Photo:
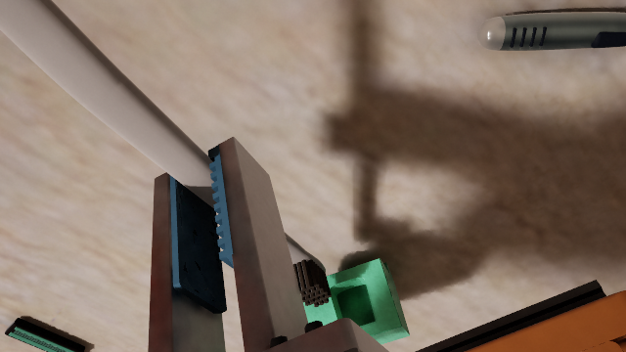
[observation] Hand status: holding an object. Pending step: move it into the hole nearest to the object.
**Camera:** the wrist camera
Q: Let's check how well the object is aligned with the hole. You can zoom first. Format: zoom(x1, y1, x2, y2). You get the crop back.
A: zoom(250, 192, 410, 352)
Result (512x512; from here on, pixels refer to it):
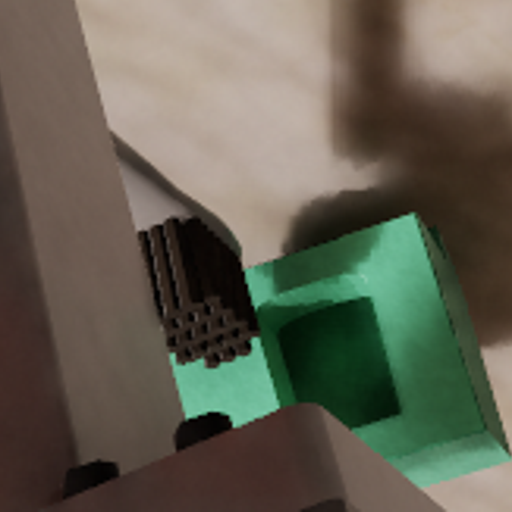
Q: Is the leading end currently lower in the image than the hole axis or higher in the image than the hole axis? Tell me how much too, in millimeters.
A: 6 mm higher
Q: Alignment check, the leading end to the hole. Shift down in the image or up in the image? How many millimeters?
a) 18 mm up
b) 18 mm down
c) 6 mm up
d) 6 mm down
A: d
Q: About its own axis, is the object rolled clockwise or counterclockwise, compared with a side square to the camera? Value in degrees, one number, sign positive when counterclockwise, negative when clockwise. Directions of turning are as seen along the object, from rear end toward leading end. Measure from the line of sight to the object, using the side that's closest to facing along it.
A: -32
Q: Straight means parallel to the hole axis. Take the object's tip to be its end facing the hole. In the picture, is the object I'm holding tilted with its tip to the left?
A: No
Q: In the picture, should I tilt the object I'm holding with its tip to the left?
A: Yes
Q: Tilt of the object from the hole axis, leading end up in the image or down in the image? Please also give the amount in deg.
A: 8 degrees down
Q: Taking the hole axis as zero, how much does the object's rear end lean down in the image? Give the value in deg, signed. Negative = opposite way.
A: -8
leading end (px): [223, 311]
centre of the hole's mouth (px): [325, 356]
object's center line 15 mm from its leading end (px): [178, 272]
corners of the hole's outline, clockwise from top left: [249, 303], [362, 266], [407, 412], [287, 450]
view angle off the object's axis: 32 degrees
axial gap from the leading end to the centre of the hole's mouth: 7 mm
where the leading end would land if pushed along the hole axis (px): [236, 322]
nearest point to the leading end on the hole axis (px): [314, 346]
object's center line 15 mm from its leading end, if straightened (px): [191, 285]
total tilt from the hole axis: 11 degrees
